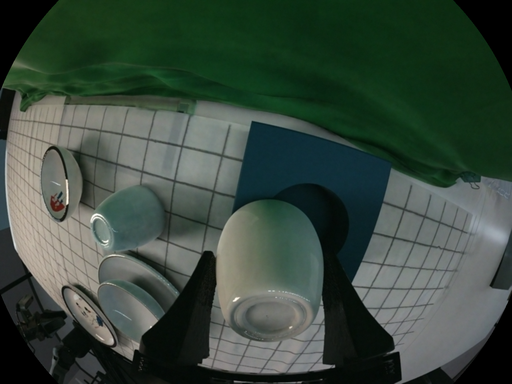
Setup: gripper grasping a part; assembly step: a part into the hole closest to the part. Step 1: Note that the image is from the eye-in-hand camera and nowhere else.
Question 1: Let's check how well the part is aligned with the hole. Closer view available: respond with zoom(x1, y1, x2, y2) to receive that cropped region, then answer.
zoom(150, 114, 420, 384)
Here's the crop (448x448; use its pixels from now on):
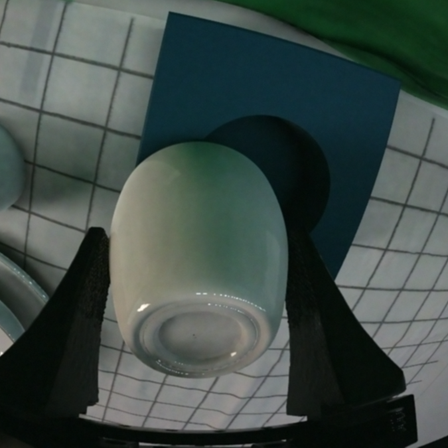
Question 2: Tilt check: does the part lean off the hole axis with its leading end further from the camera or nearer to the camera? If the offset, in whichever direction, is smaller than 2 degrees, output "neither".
Nearer
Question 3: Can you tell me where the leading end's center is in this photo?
[196, 217]
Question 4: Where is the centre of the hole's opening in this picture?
[257, 194]
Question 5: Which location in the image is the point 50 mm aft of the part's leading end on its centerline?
[198, 286]
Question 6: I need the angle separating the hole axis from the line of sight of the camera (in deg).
24 degrees
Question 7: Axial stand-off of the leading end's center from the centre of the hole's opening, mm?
2.9 mm
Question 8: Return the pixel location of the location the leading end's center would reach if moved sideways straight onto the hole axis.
[258, 196]
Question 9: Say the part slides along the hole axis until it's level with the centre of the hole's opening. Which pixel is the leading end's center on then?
[196, 214]
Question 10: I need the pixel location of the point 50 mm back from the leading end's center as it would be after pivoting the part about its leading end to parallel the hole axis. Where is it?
[197, 278]
